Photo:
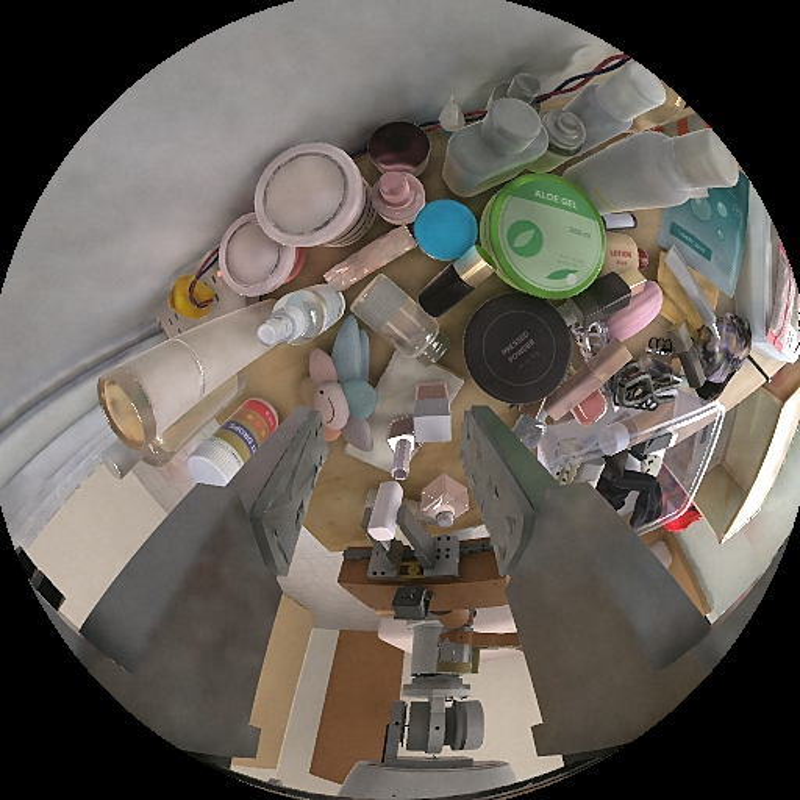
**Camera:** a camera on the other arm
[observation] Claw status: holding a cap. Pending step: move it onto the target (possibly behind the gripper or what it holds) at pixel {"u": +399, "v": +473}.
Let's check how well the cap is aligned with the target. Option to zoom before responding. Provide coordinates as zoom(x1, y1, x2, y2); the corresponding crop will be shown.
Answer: zoom(300, 430, 460, 590)
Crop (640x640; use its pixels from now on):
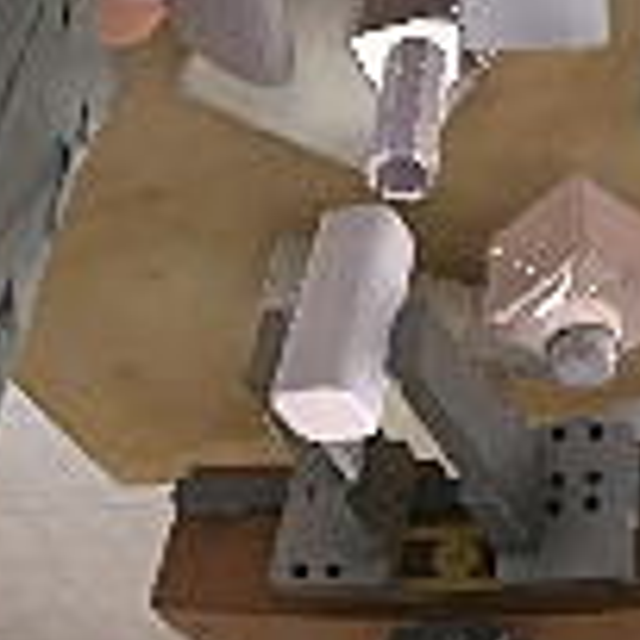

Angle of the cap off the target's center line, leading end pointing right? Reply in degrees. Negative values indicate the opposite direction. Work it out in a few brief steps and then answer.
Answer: Leading end at [368, 233]
30 mm back along its center line: [338, 355]
If it were straight, that would be at [348, 352]
The difference has a component of 10.4 px left
At about 5.77 px/mm, that's 10.4 / 5.77 = 1.8 mm
Its rear end leans asin(1.8 / 30) = 3° that way, so its leading end points right
Answer: 3

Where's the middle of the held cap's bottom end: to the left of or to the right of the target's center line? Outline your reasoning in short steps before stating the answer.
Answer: Leading end at [368, 233], target at [400, 175]
Gap along the axis ≈ 14.8 mm
Pushed straight on, it lands at [376, 182]
Its miss has a component of 23.6 px left
Scale that way ≈ 4.97 px/mm
Offset = 23.6 / 4.97 = 4.7 mm
Answer: Left

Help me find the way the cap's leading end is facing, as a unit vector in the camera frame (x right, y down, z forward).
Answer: [0.15, -0.49, 0.86]

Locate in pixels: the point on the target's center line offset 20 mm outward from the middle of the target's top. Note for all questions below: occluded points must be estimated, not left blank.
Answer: [391, 246]
